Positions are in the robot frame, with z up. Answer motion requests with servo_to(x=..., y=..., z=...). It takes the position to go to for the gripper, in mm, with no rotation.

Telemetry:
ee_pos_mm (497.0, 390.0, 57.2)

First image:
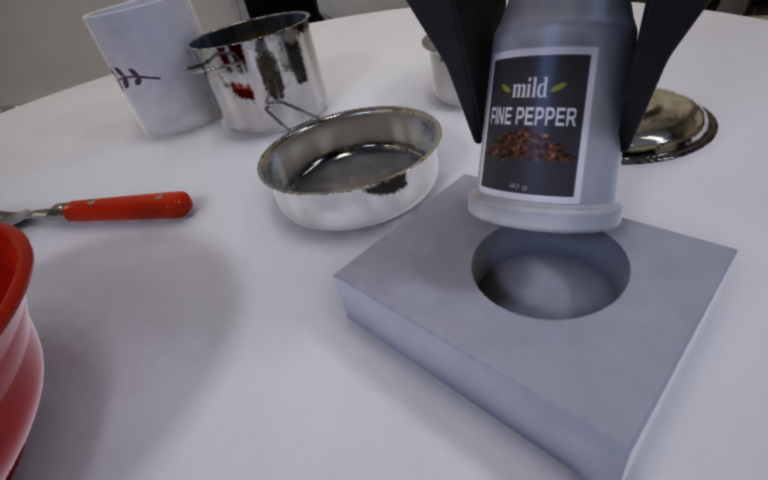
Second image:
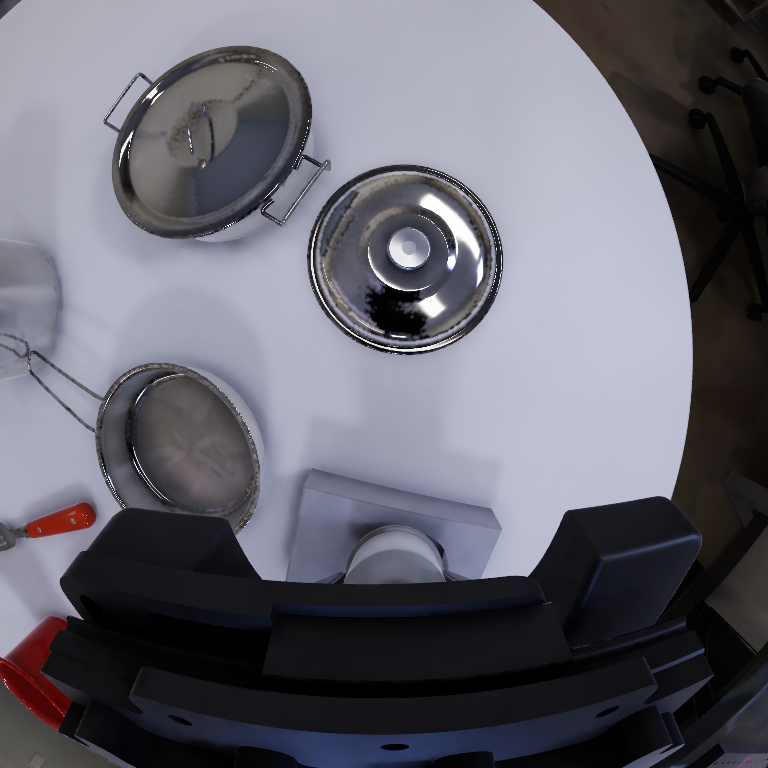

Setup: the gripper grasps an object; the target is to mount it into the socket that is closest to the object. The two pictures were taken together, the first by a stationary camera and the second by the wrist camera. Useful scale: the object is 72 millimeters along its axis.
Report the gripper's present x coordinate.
497.0 mm
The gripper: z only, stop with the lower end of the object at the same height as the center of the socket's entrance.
servo_to(x=497.0, y=390.0, z=44.8)
